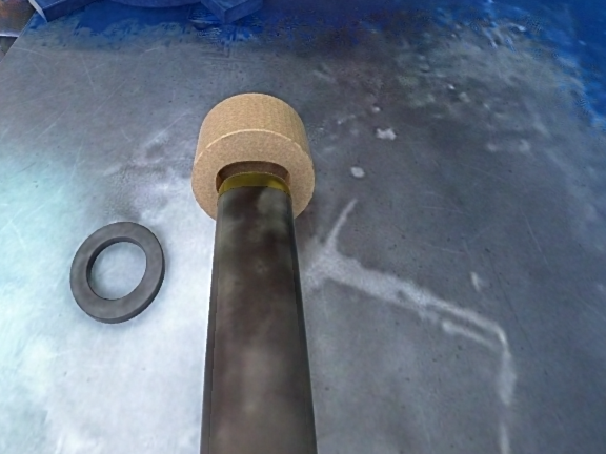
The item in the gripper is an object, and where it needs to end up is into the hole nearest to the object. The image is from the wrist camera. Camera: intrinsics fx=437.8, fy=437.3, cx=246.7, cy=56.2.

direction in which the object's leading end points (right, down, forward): [0.00, -0.38, 0.93]
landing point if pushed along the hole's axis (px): (254, 188)
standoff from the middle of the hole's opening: 0.4 mm
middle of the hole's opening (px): (253, 183)
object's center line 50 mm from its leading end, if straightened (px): (256, 291)

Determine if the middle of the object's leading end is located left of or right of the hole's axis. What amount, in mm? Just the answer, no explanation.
right, 0.3 mm

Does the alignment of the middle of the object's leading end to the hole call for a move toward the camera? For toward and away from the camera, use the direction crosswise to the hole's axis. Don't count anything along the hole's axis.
yes

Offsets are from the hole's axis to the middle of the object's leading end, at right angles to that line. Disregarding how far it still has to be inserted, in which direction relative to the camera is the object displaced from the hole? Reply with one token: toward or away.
away
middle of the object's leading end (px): (254, 189)
